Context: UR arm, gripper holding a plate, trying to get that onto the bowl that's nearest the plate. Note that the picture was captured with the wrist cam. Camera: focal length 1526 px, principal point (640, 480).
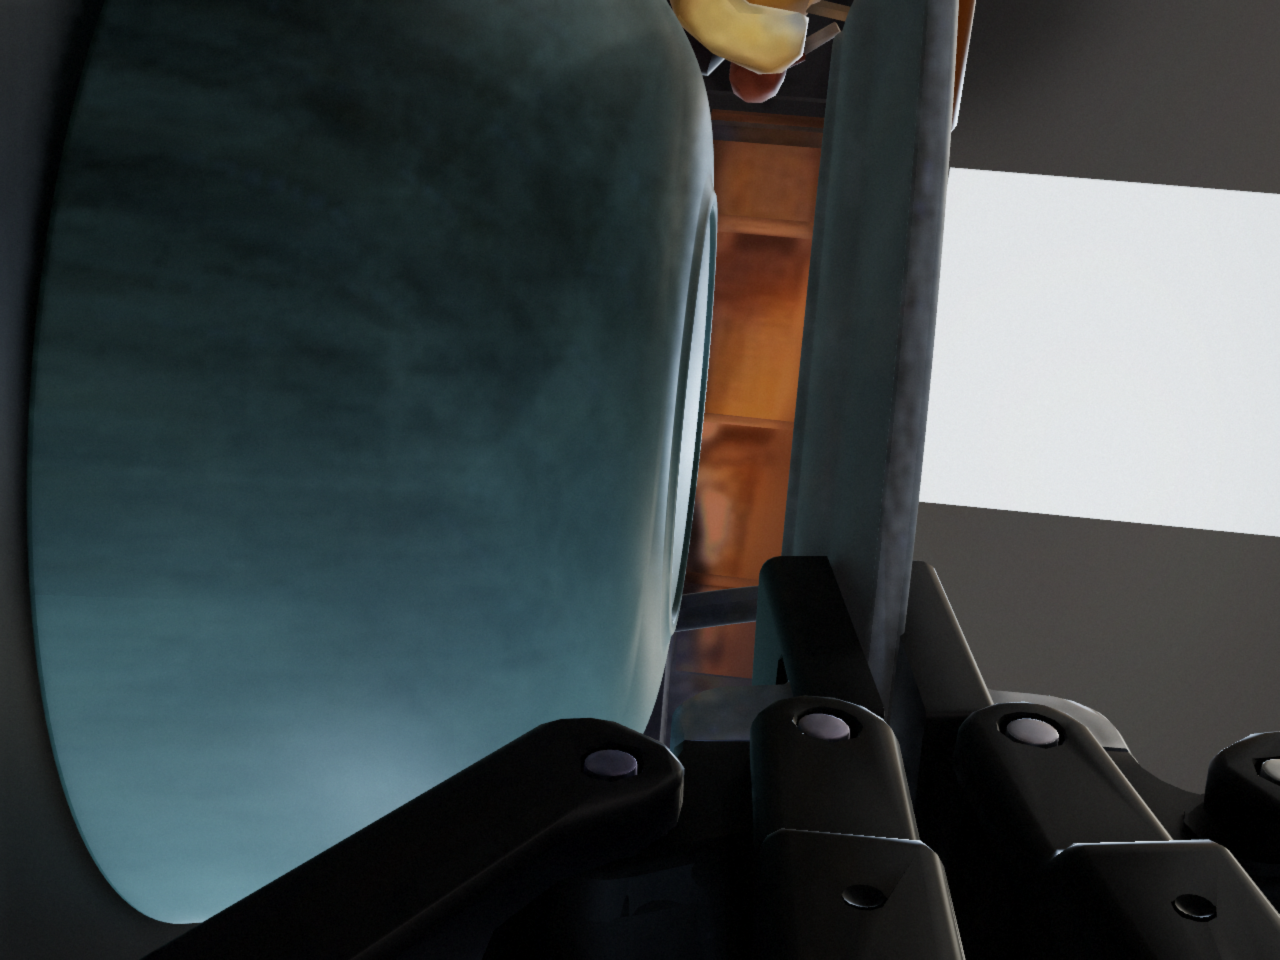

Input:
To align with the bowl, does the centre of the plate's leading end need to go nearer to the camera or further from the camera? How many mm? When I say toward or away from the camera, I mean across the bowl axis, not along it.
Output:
Hard to tell from this view: somewhere between 11.0 mm nearer and 4.0 mm further. A closer look or another angle would help.

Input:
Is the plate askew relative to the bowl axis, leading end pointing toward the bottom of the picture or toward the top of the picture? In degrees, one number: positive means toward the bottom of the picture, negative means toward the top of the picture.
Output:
0

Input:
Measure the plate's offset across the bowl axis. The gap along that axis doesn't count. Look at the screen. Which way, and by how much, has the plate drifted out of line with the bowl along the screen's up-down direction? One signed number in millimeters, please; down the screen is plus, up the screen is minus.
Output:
+3.6 mm

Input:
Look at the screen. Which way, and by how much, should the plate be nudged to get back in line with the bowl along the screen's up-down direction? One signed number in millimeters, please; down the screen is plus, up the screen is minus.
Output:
-3.6 mm

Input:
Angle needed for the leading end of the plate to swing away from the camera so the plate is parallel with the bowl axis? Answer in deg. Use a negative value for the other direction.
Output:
-1

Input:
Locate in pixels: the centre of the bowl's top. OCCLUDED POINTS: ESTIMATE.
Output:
(695, 415)

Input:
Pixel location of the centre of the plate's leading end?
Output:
(794, 447)

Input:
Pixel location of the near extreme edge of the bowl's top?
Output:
(682, 412)

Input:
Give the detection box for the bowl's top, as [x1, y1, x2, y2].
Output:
[668, 175, 718, 650]

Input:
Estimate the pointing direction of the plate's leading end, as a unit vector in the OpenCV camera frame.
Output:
[-0.99, -0.10, 0.10]

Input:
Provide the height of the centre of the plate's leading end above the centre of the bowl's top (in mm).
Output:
16.2 mm

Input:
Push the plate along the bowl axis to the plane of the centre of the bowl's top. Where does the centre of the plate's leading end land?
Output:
(693, 437)
